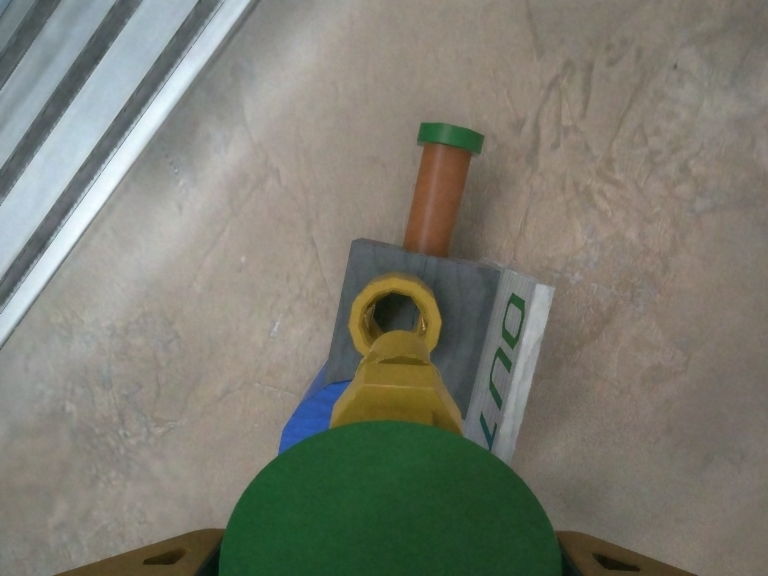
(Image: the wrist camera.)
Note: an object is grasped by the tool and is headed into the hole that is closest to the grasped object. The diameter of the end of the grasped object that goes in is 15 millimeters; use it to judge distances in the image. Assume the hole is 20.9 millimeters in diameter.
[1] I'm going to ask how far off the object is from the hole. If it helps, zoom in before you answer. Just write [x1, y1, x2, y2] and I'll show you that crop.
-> [270, 226, 620, 576]
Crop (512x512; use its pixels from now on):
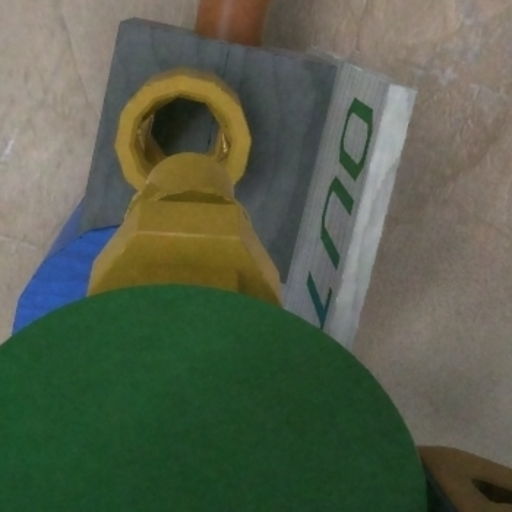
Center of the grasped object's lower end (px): (189, 184)
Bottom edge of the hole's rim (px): (182, 193)
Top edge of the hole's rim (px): (182, 93)
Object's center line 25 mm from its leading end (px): (185, 283)
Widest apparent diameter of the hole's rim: 101 px
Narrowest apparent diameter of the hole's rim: 98 px
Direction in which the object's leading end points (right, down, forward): [0.05, -0.47, 0.88]
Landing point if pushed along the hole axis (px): (193, 145)
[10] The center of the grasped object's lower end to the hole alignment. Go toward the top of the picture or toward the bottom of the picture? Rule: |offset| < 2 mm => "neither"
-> neither
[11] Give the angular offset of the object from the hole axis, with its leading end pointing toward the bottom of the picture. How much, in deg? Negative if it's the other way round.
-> -21
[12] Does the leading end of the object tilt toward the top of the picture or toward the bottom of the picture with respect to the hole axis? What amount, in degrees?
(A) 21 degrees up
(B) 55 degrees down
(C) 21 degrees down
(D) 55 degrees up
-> A
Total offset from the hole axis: 2.3 mm
